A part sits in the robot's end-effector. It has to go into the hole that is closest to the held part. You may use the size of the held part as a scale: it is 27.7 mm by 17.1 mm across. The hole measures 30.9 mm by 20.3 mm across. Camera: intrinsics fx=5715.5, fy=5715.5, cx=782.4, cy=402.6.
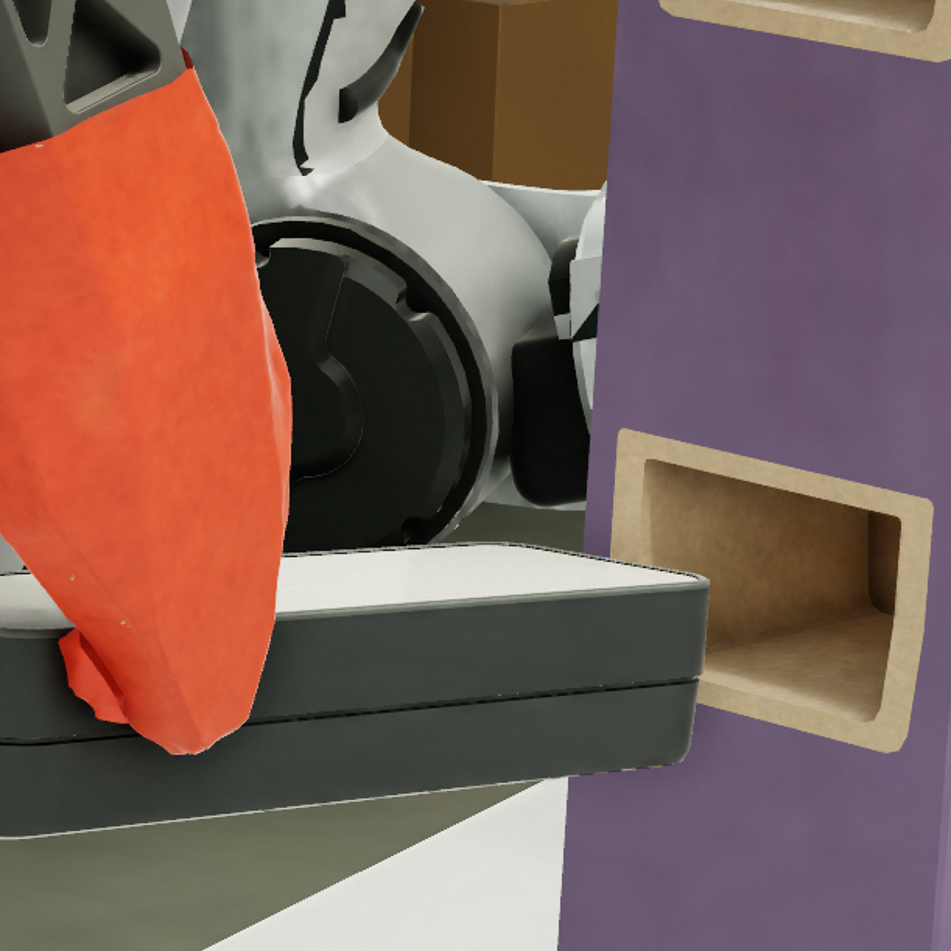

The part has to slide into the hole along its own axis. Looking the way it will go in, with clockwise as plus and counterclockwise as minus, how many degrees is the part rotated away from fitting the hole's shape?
-4°

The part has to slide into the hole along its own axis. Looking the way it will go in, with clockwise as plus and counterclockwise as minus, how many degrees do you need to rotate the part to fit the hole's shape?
+4°

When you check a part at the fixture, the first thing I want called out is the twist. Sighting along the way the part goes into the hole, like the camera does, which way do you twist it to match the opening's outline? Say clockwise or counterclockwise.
clockwise

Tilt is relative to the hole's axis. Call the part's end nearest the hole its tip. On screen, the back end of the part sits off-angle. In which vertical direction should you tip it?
Down

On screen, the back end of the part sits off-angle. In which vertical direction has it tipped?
Up

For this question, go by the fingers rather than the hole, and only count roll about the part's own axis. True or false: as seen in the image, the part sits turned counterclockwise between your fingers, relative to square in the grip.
False

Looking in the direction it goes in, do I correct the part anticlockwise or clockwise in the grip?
anticlockwise

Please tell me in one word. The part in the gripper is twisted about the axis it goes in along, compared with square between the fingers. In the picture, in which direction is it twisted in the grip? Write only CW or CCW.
CW

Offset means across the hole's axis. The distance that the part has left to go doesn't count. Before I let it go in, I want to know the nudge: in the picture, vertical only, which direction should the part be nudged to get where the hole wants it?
Up

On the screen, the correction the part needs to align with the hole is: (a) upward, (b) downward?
(a) upward
